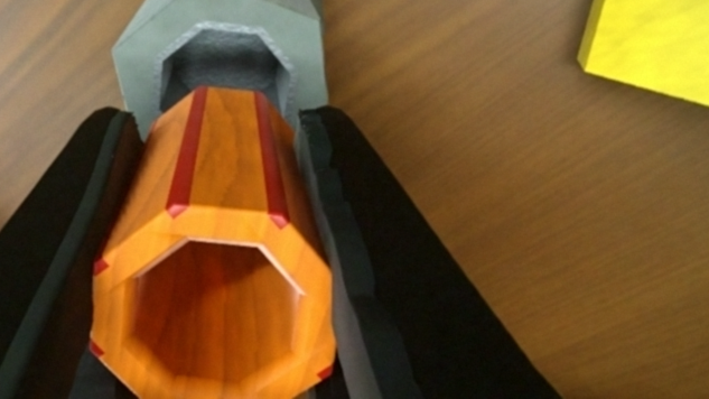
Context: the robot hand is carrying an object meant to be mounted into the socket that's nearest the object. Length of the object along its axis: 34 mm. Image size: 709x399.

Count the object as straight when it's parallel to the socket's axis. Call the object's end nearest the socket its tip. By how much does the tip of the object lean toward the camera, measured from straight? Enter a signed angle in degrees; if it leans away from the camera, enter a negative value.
-6°
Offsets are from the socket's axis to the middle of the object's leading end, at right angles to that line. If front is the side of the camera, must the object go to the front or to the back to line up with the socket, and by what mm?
To the front, 1.9 mm.
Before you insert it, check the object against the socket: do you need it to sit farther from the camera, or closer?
Closer
